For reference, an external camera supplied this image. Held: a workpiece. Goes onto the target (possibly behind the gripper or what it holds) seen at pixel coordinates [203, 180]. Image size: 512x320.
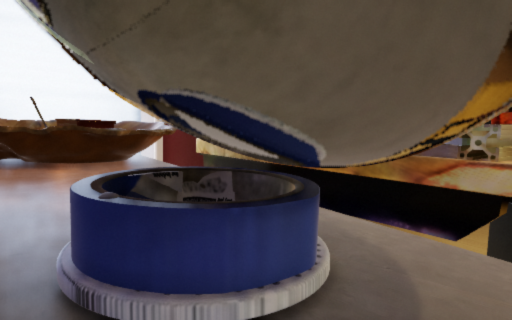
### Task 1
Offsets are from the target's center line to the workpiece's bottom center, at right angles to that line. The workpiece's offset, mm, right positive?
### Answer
-2.6 mm
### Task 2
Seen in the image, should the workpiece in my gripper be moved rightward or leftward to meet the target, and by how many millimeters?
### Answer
Rightward, 2.6 mm
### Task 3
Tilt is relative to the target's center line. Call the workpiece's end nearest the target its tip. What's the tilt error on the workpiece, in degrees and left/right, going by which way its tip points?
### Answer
23° left
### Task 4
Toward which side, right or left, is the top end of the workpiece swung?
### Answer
right
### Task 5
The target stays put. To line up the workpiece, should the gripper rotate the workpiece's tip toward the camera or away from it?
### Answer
Rotate the tip 15° toward the camera.
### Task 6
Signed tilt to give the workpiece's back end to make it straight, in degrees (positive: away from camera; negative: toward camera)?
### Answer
+15°
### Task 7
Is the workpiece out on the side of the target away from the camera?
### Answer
No
